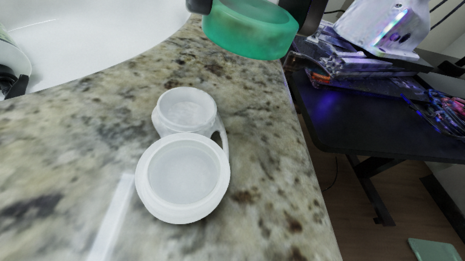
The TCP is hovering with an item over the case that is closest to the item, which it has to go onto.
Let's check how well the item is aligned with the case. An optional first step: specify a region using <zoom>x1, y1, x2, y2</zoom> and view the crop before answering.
<zoom>100, 0, 350, 250</zoom>
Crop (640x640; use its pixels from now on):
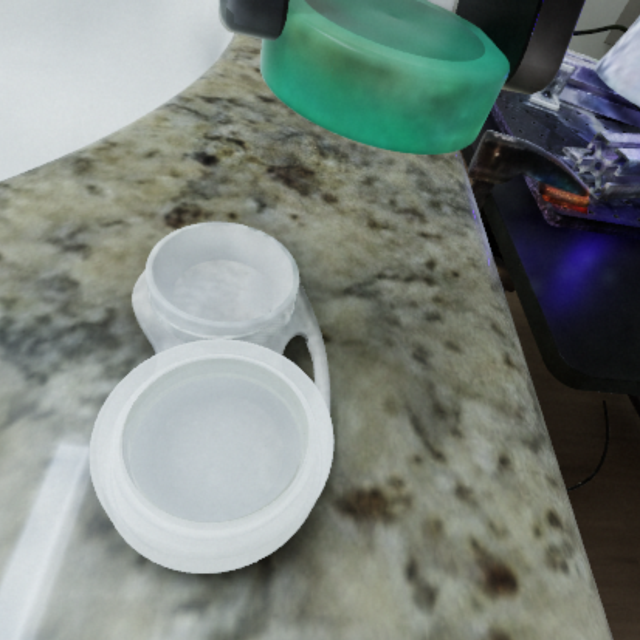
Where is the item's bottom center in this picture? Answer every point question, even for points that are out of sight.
(372, 93)
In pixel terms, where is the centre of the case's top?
(226, 268)
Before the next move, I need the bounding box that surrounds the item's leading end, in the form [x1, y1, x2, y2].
[259, 43, 477, 156]
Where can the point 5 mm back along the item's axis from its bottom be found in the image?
(384, 53)
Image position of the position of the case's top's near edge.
(210, 326)
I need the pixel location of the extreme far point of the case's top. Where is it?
(238, 222)
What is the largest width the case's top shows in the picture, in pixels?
155 px
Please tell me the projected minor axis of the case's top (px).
105 px
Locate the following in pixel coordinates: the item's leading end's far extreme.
(369, 52)
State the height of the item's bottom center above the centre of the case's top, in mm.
33.0 mm
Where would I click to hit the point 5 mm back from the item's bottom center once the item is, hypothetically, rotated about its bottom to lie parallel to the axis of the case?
(383, 53)
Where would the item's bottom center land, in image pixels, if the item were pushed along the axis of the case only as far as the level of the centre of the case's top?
(325, 267)
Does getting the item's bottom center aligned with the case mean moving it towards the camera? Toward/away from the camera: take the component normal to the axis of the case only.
Yes
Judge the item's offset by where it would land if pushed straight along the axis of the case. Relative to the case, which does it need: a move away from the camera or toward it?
toward
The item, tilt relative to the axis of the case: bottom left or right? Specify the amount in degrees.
Left, 1°
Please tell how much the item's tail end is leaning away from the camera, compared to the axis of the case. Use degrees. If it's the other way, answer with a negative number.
1
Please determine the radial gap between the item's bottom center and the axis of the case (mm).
18.8 mm
